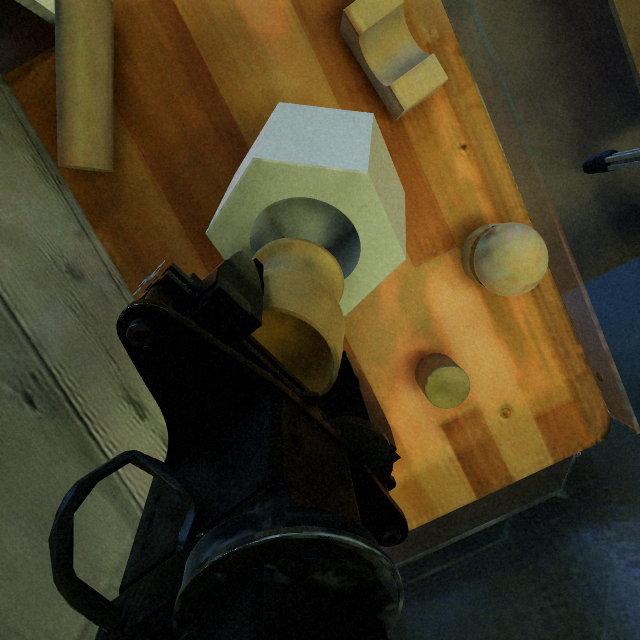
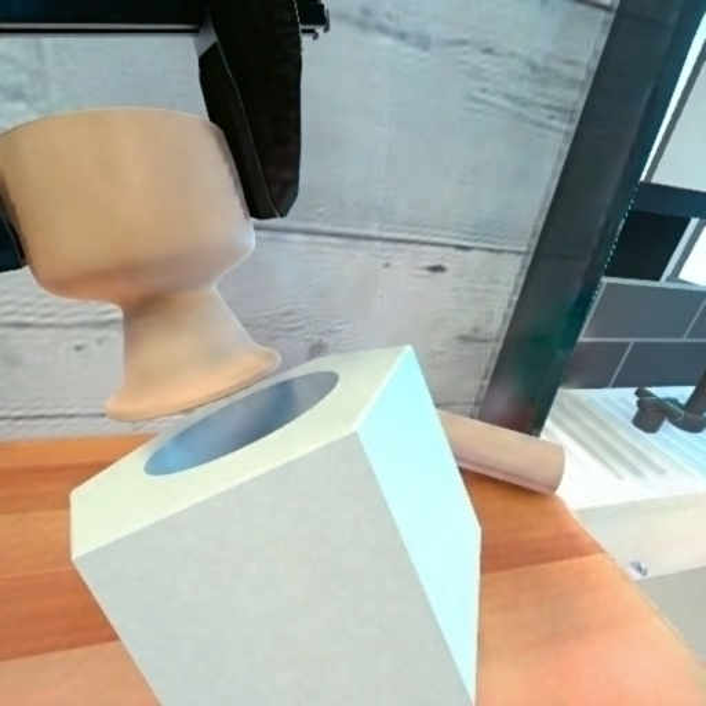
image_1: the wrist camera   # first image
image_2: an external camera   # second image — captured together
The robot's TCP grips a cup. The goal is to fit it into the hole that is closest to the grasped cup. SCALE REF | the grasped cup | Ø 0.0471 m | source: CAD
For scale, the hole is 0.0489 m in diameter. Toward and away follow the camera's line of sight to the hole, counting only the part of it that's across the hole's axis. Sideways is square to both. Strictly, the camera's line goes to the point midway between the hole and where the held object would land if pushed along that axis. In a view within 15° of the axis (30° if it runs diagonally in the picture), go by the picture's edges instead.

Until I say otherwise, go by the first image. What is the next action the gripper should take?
Swing the cup's rear end 10° to the far side, pivoting on its leading end. Shift the cup 11.5 mm to the near side. Then guide it straight in.
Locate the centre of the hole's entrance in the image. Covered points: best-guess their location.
(304, 247)
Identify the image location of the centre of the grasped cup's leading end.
(295, 281)
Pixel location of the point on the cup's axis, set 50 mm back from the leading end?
(275, 352)
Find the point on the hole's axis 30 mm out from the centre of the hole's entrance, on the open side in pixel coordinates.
(294, 291)
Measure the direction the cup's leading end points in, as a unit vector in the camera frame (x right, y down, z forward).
[0.10, -0.56, 0.82]
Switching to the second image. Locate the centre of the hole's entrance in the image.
(247, 414)
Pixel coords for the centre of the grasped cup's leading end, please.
(200, 383)
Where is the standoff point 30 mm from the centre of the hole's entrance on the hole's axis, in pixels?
(192, 300)
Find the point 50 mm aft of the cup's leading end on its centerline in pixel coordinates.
(129, 178)
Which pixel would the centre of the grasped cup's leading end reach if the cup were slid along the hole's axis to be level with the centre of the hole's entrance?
(218, 420)
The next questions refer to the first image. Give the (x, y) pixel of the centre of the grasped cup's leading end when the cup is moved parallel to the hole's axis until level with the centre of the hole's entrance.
(299, 266)
